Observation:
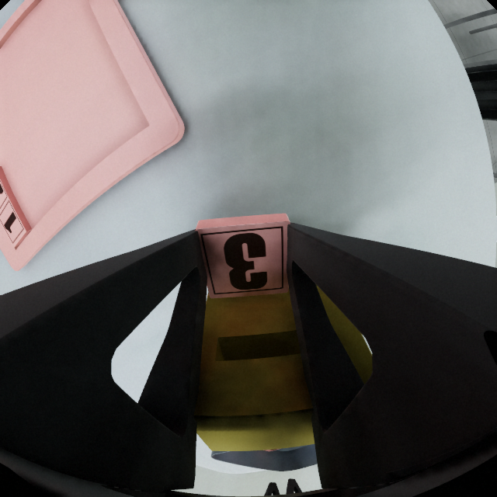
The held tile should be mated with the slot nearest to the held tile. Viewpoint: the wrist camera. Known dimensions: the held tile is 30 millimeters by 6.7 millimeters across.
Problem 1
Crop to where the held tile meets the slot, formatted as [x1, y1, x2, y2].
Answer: [140, 180, 400, 440]
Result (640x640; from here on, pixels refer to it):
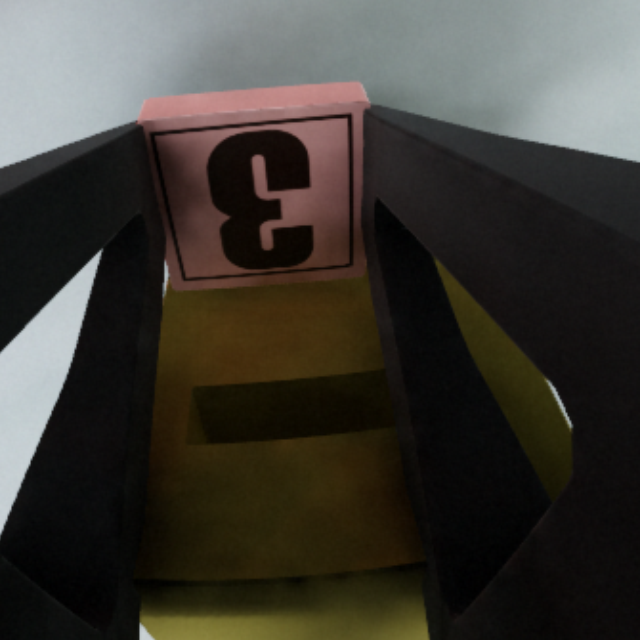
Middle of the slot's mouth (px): (312, 405)
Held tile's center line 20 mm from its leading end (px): (258, 164)
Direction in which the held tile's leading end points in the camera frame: [0.07, 0.84, 0.54]
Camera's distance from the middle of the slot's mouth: 8.2 cm
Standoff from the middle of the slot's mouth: 8.0 mm
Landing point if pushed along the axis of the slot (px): (273, 309)
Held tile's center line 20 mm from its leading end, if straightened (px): (252, 155)
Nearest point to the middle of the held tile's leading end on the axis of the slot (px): (309, 365)
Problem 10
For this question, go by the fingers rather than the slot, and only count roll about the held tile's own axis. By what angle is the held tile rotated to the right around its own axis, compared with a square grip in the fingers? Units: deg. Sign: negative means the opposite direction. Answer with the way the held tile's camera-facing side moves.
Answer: +1
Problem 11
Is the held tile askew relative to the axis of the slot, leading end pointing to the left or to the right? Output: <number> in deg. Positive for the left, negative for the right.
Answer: +2
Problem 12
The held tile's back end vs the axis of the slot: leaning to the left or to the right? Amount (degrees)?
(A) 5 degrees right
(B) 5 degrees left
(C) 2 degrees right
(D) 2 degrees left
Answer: C
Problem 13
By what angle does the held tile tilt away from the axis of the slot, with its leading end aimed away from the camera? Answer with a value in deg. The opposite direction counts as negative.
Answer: +8
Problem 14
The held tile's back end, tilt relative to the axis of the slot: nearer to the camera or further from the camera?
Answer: Nearer
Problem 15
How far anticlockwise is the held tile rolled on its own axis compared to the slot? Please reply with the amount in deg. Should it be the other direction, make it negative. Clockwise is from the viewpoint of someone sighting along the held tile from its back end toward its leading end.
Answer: +1
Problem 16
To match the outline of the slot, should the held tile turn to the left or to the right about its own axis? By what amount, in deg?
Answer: Left, 1 degree
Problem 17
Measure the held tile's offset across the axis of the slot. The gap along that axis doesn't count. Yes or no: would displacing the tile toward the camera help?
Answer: Yes
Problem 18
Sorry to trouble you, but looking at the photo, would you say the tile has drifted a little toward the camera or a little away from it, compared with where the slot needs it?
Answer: away
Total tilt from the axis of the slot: 8 degrees
